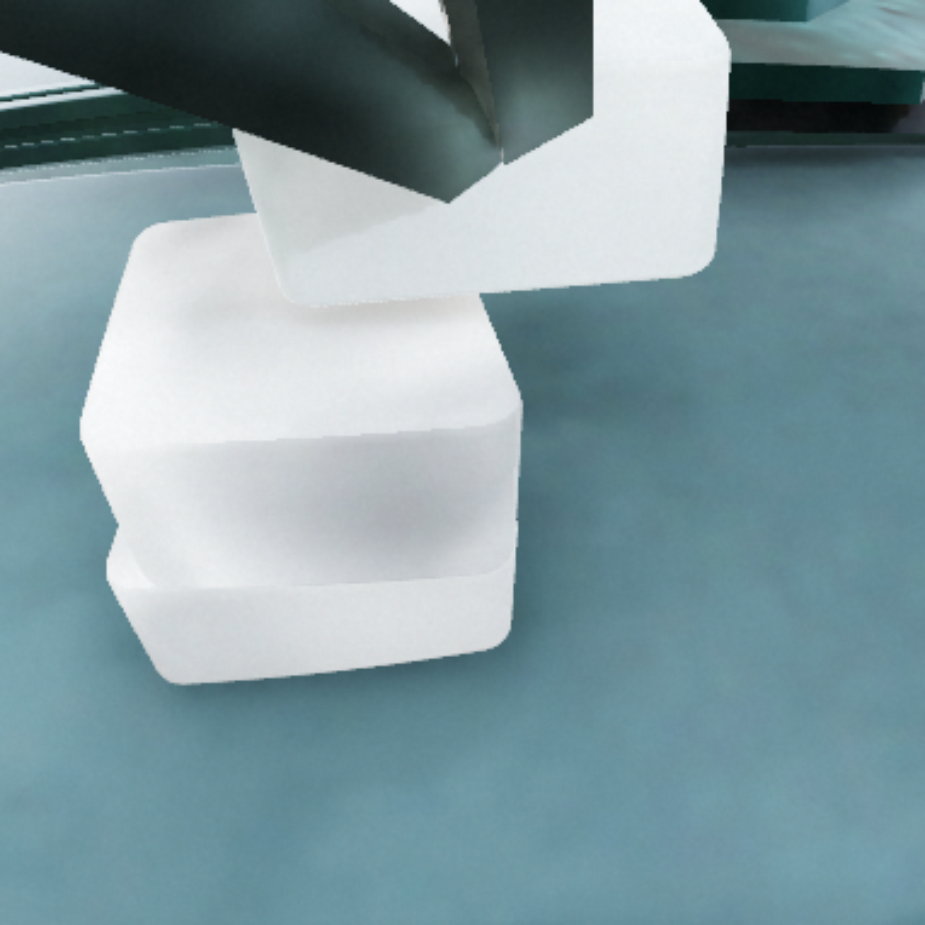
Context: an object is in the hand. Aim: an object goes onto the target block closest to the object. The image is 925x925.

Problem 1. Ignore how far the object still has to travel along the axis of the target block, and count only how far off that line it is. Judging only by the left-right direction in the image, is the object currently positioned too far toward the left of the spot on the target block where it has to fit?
No
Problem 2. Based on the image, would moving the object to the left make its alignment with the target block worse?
No
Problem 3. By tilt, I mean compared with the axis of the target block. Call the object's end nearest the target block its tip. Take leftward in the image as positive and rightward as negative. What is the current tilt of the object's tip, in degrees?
-5°
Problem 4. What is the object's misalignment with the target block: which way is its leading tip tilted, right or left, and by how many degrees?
Right, 5 degrees
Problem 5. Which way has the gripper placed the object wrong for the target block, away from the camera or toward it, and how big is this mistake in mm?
Away from the camera, 10 mm.
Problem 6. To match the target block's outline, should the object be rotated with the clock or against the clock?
against
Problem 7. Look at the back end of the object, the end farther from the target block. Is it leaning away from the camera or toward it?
Toward it
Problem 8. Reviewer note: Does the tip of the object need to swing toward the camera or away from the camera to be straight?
The tip needs to swing 6° toward the camera.
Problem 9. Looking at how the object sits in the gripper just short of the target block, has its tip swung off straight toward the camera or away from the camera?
Its tip has swung 6° away from the camera.
